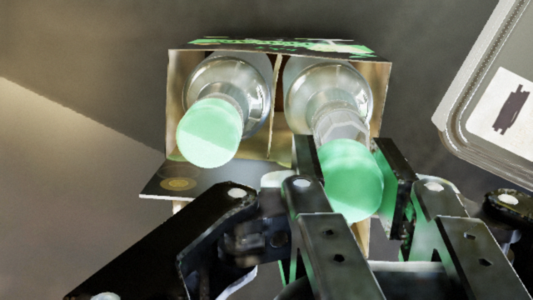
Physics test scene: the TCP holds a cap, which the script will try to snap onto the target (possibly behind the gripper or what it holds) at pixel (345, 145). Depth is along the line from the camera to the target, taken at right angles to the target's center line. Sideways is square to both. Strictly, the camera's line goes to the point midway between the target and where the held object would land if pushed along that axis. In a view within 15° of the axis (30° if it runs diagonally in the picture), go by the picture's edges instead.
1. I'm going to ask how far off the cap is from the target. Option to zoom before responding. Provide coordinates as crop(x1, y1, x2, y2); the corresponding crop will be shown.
crop(270, 110, 390, 230)
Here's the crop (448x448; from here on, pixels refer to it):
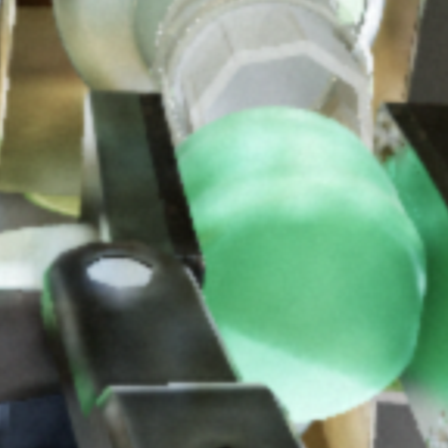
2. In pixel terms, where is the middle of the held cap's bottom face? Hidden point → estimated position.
[264, 220]
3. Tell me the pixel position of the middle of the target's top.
[283, 130]
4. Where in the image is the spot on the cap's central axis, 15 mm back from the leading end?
[291, 293]
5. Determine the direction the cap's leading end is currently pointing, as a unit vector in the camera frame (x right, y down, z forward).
[-0.02, -0.42, 0.91]
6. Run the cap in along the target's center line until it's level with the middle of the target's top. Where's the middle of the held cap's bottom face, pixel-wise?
[249, 177]
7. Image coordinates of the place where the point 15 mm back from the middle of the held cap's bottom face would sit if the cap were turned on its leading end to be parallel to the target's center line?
[285, 279]
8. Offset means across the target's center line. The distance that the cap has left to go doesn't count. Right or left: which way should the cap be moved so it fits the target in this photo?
right
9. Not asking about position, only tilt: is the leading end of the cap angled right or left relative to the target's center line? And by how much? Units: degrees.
0°
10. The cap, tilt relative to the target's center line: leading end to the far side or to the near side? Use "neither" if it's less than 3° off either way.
near side
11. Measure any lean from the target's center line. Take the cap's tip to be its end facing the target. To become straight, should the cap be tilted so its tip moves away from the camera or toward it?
It should be tilted so its tip moves away from the camera.
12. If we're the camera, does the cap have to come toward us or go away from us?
toward us
